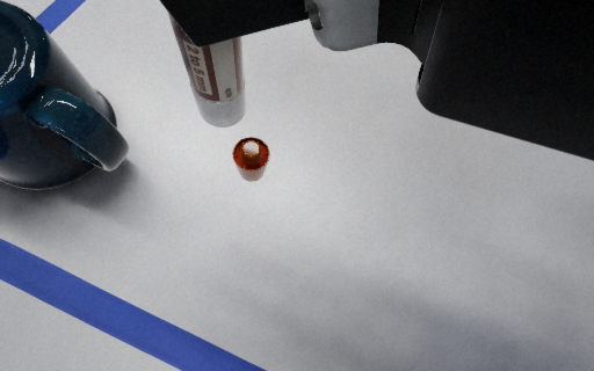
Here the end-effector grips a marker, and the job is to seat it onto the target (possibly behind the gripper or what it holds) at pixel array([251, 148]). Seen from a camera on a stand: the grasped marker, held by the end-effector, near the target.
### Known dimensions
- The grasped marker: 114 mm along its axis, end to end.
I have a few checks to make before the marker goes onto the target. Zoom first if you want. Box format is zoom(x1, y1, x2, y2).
zoom(140, 20, 320, 200)
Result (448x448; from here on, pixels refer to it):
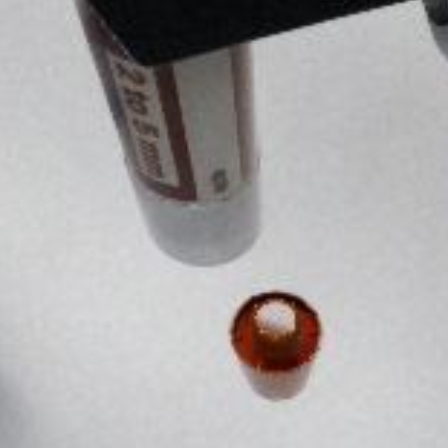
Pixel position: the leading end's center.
(205, 216)
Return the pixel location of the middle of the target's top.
(275, 319)
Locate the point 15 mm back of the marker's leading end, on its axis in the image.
(194, 156)
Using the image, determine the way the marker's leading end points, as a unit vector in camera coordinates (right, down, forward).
[-0.14, 0.29, 0.95]
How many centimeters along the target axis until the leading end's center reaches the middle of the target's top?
3.29 cm
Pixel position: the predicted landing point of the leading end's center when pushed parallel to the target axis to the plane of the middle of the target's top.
(222, 311)
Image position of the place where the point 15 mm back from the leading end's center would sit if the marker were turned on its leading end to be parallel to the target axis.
(193, 153)
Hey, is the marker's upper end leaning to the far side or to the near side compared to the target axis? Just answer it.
Near side
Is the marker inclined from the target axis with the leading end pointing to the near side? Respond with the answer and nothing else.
No
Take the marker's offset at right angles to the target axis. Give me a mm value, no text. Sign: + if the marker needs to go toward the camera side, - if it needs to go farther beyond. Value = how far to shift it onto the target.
2.7
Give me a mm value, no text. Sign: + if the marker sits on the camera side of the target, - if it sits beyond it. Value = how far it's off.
-2.7
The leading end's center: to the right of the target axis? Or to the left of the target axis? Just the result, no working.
Left
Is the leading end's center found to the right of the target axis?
No
